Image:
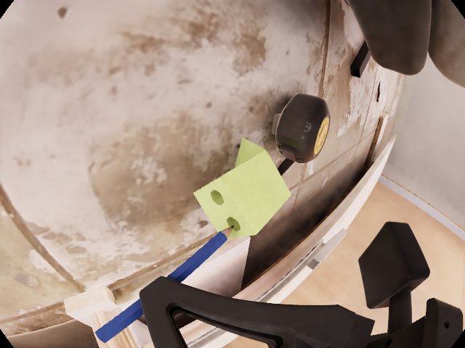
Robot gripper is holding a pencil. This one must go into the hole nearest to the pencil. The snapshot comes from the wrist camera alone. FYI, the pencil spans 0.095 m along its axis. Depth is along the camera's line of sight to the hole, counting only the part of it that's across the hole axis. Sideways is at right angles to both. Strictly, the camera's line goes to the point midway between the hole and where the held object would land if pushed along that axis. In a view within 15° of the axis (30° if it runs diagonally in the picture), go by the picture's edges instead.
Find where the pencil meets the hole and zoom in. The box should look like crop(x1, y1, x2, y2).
crop(190, 180, 290, 280)
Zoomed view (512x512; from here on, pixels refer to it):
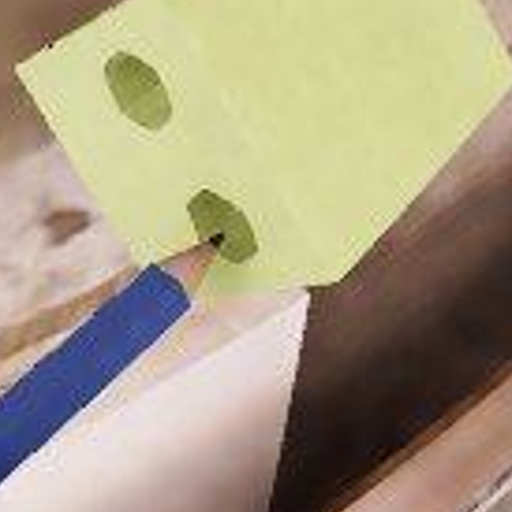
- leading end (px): (225, 232)
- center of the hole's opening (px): (221, 227)
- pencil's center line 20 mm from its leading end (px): (110, 339)
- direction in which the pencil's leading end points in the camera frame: [0.60, -0.41, 0.68]
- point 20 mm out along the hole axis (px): (106, 326)
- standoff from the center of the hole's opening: 2.0 mm
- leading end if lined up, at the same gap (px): (211, 236)
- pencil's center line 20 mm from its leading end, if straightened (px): (106, 335)
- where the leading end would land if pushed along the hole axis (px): (236, 223)

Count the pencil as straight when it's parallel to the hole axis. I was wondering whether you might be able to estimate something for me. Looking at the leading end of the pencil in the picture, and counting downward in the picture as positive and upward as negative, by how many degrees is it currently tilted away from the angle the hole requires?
-1.5°

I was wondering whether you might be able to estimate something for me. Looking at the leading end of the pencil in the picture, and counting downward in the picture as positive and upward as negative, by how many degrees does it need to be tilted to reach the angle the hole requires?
+1.5°

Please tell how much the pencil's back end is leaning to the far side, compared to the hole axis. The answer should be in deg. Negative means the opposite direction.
-0.1

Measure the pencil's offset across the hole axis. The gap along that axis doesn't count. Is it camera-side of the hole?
Yes.
